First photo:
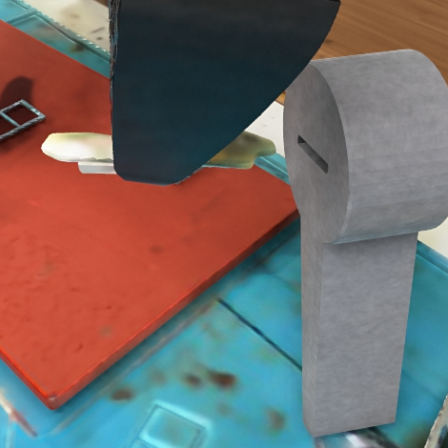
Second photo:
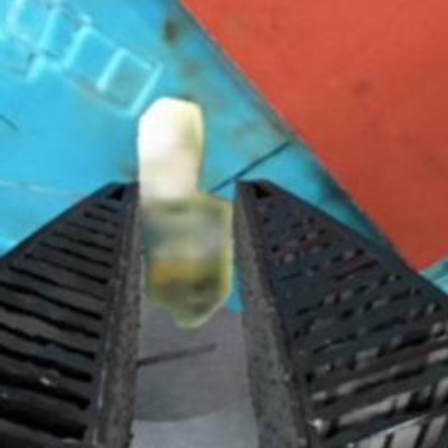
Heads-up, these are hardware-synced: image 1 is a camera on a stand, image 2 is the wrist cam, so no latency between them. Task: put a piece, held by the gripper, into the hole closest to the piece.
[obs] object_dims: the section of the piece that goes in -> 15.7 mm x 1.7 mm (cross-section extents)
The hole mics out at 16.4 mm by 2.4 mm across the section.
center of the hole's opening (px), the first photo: [312, 153]
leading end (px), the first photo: [275, 146]
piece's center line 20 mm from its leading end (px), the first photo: [176, 149]
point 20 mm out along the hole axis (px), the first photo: [211, 167]
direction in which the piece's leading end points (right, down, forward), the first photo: [0.98, -0.04, 0.19]
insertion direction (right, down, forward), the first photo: [0.98, -0.13, 0.12]
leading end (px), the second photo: [193, 326]
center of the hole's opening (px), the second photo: [173, 355]
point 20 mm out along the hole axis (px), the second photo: [157, 263]
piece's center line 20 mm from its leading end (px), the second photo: [178, 237]
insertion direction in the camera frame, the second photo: [0.15, 0.86, 0.48]
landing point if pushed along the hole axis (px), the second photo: [197, 352]
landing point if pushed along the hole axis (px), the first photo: [304, 142]
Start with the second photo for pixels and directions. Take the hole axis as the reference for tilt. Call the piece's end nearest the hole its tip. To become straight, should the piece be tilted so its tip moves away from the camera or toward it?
It should be tilted so its tip moves toward the camera.
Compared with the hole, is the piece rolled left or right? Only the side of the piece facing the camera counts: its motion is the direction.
left
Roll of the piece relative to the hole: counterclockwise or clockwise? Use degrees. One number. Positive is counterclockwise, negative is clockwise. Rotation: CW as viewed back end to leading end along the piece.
-7.8
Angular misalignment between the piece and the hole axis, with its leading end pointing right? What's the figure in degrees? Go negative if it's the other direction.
+0.7
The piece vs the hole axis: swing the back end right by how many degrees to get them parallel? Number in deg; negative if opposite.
+0.7
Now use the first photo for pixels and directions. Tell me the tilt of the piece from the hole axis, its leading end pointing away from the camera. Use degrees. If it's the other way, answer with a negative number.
+3.9
